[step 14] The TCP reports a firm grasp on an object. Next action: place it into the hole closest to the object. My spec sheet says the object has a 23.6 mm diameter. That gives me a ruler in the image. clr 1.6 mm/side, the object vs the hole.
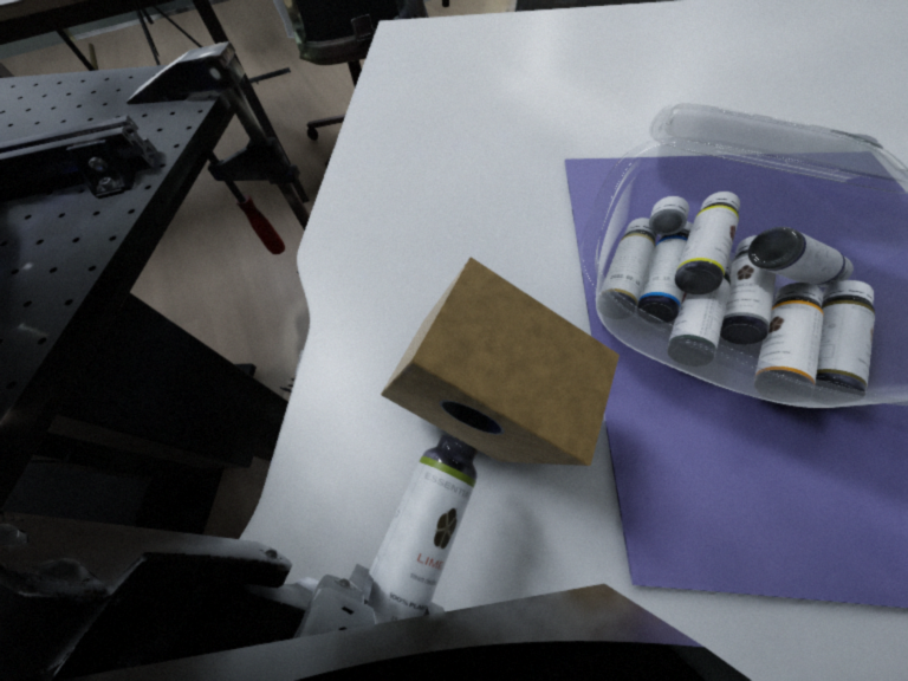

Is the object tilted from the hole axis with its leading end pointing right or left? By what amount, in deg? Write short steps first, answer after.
Leading end at (459, 443)
50 mm back along its center line: (403, 579)
If it were straight, that would be at (399, 578)
The difference has a component of 3.6 px right
At about 2.92 px/mm, that's 3.6 / 2.92 = 1.2 mm
Its back end leans asin(1.2 / 50) = 1° that way, so its leading end points left
So: Left, 1°
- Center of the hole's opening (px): (470, 417)
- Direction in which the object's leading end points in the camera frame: [0.40, -0.82, 0.41]
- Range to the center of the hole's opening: 14.6 cm
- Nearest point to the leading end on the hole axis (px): (459, 442)
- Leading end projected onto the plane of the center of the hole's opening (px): (470, 419)
